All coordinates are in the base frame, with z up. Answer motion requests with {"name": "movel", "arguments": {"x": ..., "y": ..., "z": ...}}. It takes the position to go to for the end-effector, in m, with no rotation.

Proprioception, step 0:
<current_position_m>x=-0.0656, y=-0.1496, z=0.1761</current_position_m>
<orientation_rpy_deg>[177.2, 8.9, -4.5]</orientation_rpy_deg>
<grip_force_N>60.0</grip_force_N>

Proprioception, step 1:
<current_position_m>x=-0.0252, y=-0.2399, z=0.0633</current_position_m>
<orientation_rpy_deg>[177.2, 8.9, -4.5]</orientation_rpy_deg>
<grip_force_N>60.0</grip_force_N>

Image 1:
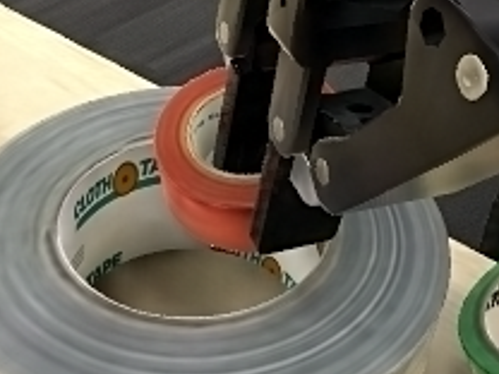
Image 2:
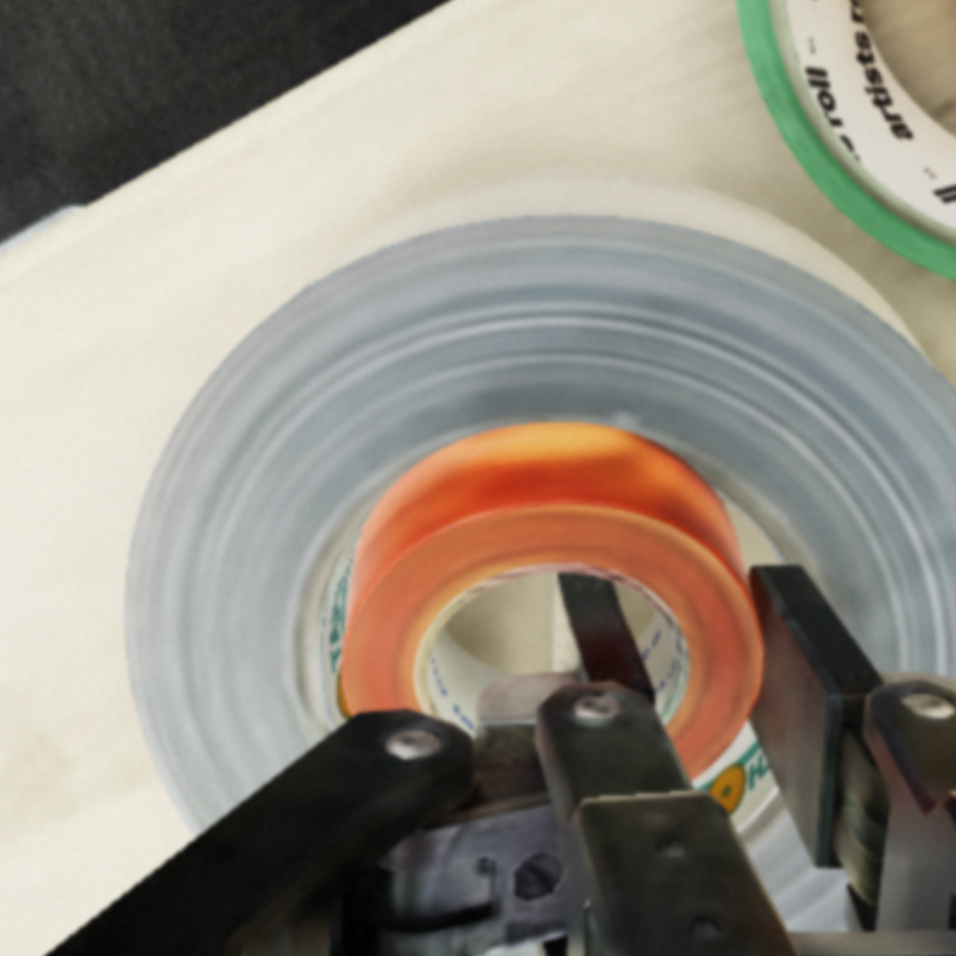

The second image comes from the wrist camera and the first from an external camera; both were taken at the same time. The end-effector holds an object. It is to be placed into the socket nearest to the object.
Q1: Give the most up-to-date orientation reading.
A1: [177.2, 8.9, -4.5]
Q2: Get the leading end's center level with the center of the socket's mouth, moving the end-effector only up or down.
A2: {"name": "movel", "arguments": {"x": -0.0252, "y": -0.2399, "z": 0.0542}}
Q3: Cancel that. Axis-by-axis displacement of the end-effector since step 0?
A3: x=0.0404, y=-0.0903, z=-0.1128
